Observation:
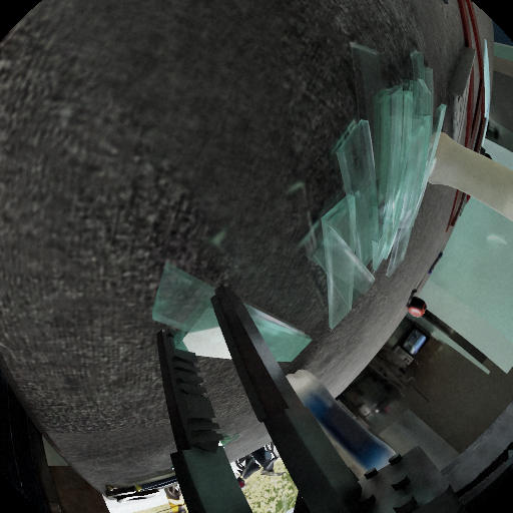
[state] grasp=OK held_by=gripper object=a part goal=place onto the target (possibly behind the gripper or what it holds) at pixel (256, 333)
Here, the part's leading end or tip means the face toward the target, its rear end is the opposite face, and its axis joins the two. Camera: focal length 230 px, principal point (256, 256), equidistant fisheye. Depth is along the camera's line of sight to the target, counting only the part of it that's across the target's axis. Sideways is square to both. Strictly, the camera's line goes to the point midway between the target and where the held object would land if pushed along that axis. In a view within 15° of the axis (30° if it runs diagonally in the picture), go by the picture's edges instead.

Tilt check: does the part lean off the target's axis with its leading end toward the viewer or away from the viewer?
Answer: Toward
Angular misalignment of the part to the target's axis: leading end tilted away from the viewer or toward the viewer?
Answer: Toward
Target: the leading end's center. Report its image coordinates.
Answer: (263, 341)
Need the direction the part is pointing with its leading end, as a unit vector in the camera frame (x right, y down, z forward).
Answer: [-0.58, -0.53, 0.62]
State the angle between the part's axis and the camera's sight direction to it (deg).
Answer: 69
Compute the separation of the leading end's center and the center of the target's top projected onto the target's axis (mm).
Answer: 6.9
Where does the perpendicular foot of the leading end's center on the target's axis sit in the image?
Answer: (263, 341)
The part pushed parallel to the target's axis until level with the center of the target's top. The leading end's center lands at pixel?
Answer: (257, 332)
